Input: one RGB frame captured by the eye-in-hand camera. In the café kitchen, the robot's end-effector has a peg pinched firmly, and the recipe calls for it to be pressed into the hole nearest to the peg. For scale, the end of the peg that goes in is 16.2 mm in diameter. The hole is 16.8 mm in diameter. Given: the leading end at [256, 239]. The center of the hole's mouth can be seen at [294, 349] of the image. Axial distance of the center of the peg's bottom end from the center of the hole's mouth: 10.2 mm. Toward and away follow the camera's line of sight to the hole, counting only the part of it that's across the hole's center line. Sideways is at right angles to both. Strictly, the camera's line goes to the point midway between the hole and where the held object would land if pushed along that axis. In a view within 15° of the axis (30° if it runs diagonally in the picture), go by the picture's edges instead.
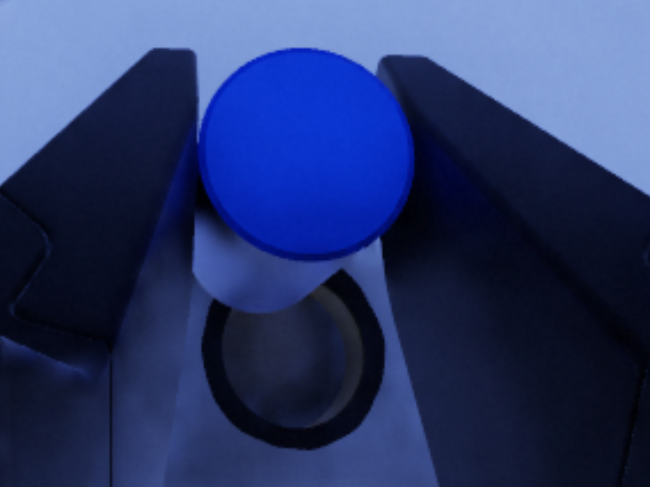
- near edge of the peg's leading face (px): [194, 275]
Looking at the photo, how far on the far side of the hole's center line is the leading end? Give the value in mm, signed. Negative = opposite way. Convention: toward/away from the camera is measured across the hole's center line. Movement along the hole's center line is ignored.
-0.4
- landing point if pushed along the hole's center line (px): [237, 254]
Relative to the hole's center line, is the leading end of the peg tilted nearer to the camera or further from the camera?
further
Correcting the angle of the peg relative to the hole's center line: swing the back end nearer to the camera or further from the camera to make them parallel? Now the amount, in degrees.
9° further
